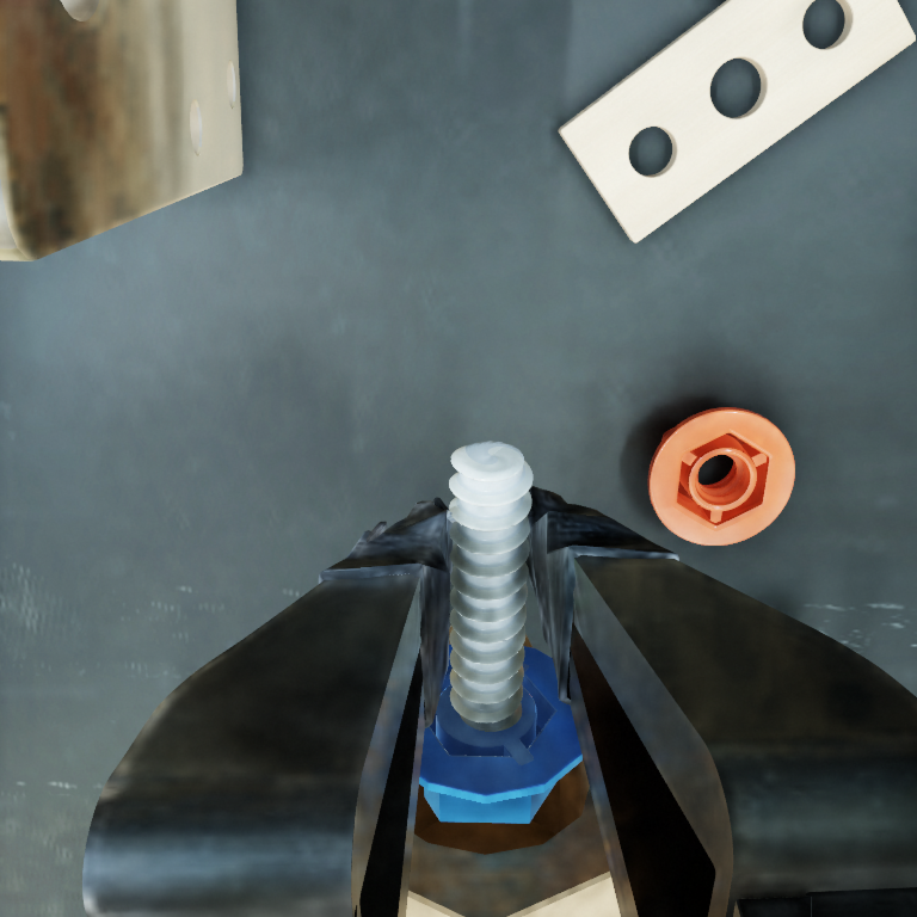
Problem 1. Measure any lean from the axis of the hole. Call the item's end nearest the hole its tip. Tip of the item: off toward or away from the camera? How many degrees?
Away, 10°
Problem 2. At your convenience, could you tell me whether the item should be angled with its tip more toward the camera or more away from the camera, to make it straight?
Toward
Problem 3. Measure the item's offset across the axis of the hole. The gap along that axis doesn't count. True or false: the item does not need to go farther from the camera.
False
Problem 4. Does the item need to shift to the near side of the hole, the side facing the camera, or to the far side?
far
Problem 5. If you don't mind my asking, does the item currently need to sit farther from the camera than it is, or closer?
farther
